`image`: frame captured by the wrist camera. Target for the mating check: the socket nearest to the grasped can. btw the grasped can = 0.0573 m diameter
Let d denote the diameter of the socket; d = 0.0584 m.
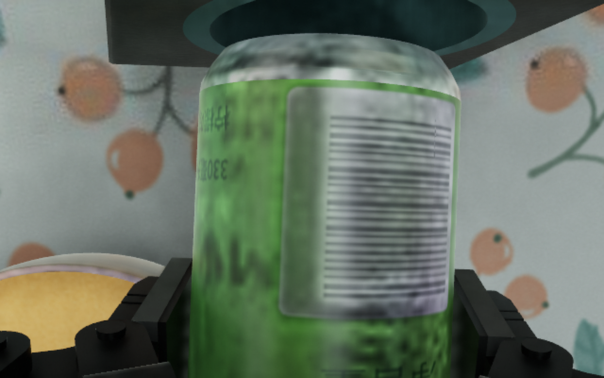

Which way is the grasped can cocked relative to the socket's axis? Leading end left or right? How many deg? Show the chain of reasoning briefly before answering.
Leading end at (330, 59)
50 mm back along its center line: (321, 283)
If it were straight, that would be at (336, 284)
The difference has a component of 14.3 px left
At about 4.5 px/mm, that's 14.3 / 4.5 = 3.2 mm
Its rear end leans asin(3.2 / 50) = 4° that way, so its leading end points right
=> 4° right

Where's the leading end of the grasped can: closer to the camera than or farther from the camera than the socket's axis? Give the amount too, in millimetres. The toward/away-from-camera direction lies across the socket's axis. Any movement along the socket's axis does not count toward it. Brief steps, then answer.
Leading end at (330, 59), socket at (346, 32)
Gap along the axis ≈ 4.6 mm
Pushed straight in, it lands at (330, 39)
Its miss has a component of 6.2 px farther from the camera
Scale that way ≈ 1.19 px/mm
Offset = 6.2 / 1.19 = 5.2 mm
=> 5.2 mm farther

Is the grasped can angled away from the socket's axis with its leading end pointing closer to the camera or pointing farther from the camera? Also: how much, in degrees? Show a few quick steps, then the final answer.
If it were straight, the grasped can would be seen about 77° from end-on
It's seen about 78° from end-on
Its rear end leans 78 - 77 = 1° farther from the camera, so its leading end points closer to the camera
=> 1° closer
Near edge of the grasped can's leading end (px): (328, 31)
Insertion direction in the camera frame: [-0.02, -1.00, 0.03]
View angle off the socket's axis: 75°
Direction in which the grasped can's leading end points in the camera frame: [0.04, -1.00, 0.01]
